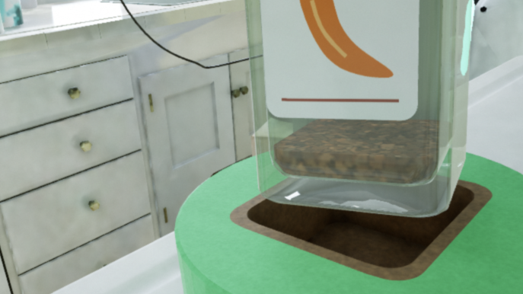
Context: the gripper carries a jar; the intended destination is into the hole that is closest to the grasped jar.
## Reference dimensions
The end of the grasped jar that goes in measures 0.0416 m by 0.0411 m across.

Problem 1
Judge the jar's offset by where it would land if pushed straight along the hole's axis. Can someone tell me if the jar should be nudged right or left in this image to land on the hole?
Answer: It should be nudged left.

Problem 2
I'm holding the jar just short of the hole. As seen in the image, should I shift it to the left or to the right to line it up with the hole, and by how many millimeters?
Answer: To the left, 1.4 mm

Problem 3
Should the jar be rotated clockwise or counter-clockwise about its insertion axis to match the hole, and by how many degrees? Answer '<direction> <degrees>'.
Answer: clockwise 15

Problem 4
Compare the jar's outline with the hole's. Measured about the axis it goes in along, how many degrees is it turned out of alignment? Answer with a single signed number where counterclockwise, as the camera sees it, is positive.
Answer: +15 degrees

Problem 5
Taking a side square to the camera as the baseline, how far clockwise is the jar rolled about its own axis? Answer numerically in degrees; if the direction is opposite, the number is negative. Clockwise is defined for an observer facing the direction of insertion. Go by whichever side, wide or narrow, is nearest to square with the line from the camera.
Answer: +15

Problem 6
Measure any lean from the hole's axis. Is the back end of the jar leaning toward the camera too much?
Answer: No

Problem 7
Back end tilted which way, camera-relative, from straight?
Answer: Away from the camera.

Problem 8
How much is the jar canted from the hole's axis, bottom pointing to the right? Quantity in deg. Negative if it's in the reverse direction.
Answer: +1
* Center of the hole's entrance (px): [360, 203]
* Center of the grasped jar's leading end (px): [366, 183]
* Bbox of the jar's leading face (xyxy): [253, 155, 465, 224]
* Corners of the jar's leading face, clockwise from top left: [253, 204], [315, 155], [465, 164], [444, 224]
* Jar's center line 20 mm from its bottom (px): [365, 100]
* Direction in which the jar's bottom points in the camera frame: [0.07, 0.96, 0.27]
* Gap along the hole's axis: 4.7 mm
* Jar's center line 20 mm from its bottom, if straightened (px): [366, 102]
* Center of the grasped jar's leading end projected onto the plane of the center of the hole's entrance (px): [366, 200]
